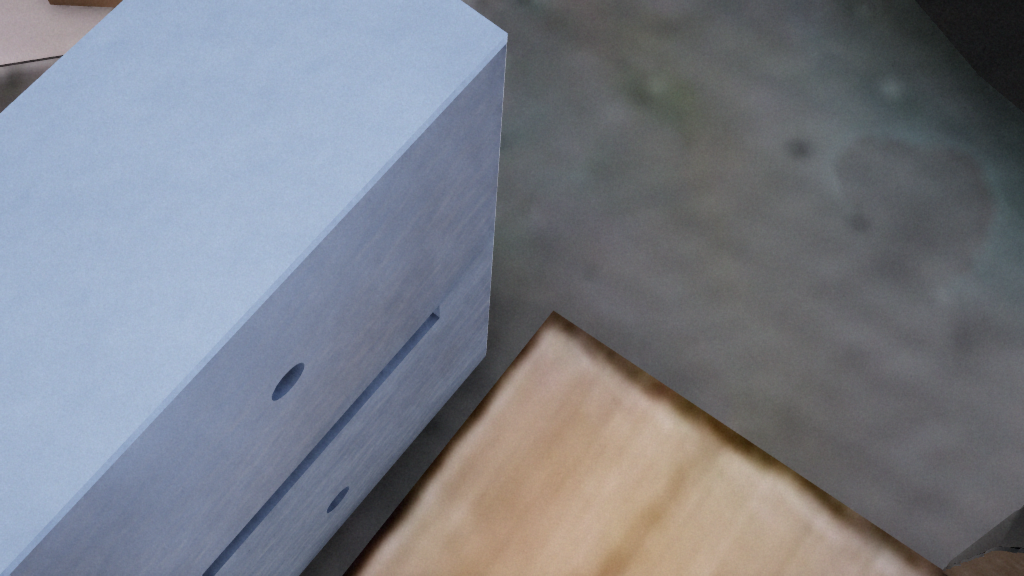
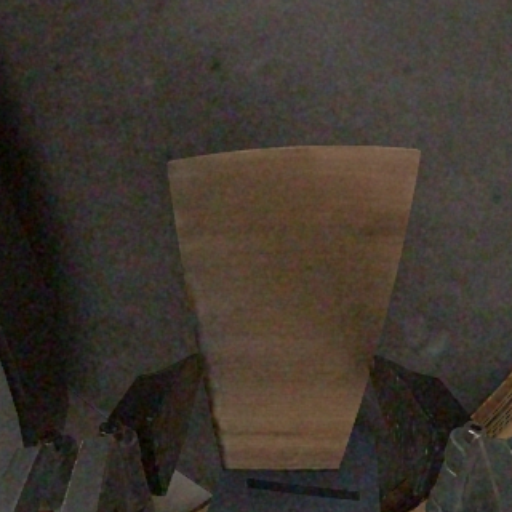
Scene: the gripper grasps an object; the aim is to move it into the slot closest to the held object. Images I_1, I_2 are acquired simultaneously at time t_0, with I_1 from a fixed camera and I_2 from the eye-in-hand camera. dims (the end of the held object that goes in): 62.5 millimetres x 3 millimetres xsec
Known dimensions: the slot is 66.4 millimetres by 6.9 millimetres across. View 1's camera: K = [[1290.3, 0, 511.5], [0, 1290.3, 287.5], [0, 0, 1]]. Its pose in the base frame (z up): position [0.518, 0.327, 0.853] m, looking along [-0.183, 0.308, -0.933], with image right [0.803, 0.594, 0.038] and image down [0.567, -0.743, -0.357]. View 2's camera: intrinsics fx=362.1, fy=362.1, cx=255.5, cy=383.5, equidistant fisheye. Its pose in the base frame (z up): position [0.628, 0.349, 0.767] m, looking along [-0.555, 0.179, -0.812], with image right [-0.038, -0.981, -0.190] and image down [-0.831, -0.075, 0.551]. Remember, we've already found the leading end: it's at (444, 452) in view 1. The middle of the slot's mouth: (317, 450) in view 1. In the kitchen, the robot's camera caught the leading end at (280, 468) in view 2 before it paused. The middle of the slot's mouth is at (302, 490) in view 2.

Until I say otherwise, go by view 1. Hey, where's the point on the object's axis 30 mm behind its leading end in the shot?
(577, 556)
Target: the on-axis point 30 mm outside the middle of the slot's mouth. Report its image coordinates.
(451, 560)
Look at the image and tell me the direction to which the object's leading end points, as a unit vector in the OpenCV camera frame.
[-0.75, -0.51, 0.43]
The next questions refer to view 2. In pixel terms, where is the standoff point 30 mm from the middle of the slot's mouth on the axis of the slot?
(307, 453)
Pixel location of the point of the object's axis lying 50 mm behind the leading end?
(284, 413)
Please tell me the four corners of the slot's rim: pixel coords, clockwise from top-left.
(246, 477), (359, 491), (359, 500), (244, 486)
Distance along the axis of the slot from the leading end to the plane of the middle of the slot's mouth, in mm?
17.5 mm
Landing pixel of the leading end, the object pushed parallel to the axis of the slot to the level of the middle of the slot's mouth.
(279, 489)
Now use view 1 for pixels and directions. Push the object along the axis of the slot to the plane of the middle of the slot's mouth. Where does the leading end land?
(366, 391)
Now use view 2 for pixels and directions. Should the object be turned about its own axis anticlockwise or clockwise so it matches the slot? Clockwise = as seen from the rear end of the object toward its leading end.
Clockwise
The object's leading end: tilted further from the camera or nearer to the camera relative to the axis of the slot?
Further
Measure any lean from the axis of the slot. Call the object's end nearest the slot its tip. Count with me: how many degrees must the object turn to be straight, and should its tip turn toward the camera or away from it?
14 degrees, toward the camera.
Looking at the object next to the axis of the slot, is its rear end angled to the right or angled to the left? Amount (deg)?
Right, 1°
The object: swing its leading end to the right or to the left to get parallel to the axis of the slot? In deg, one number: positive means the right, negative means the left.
1
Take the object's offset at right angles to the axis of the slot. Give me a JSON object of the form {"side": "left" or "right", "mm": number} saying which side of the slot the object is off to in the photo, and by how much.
{"side": "left", "mm": 13.3}
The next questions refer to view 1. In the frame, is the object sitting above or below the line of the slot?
Above
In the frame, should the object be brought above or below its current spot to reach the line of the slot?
Below
